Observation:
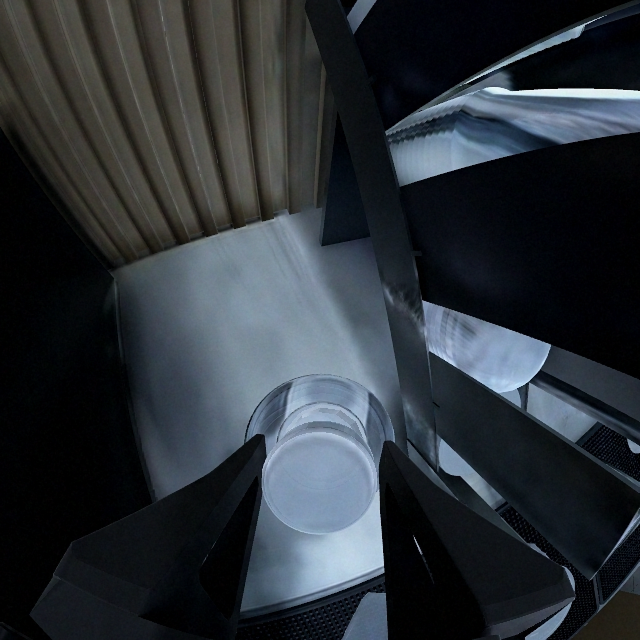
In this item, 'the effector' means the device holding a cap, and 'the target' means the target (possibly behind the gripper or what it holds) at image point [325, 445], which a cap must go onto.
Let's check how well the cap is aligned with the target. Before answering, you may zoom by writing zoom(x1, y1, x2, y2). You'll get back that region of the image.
zoom(240, 380, 450, 590)
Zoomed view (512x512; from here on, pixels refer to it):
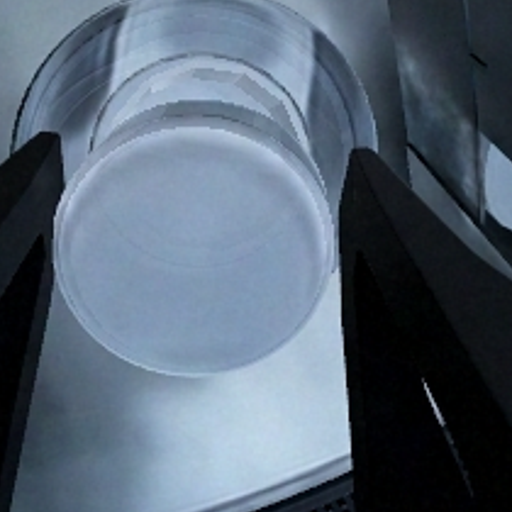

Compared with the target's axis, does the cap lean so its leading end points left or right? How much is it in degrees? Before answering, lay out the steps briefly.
Leading end at (198, 225)
20 mm back along its center line: (200, 254)
If it were straight, that would be at (208, 236)
The difference has a component of 8.4 px left
At about 7.31 px/mm, that's 8.4 / 7.31 = 1.1 mm
Its back end leans asin(1.1 / 20) = 3° that way, so its leading end points right
So: right, 3 degrees

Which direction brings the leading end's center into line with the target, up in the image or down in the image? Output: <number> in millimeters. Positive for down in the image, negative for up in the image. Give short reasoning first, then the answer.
Leading end at (198, 225), target at (208, 159)
Gap along the axis ≈ 10.4 mm
Pushed straight on, it lands at (194, 221)
Its miss has a component of 62.2 px down in the image
Scale that way ≈ 5.53 px/mm
Offset = 62.2 / 5.53 = 11.2 mm
So: -11.2

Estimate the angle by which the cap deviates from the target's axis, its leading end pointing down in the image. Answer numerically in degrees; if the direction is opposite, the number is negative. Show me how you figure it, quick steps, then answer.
Leading end at (198, 225)
20 mm back along its center line: (200, 254)
If it were straight, that would be at (208, 236)
The difference has a component of 18.0 px down in the image
At about 6.99 px/mm, that's 18.0 / 6.99 = 2.6 mm
Its back end leans asin(2.6 / 20) = 7° that way, so its leading end points up in the image
So: -7

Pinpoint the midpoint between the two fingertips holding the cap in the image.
(203, 174)

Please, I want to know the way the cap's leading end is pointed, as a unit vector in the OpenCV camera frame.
[0.00, 0.27, 0.96]

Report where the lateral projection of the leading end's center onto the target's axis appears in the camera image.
(213, 158)

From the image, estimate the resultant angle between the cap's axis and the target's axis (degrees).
8 degrees
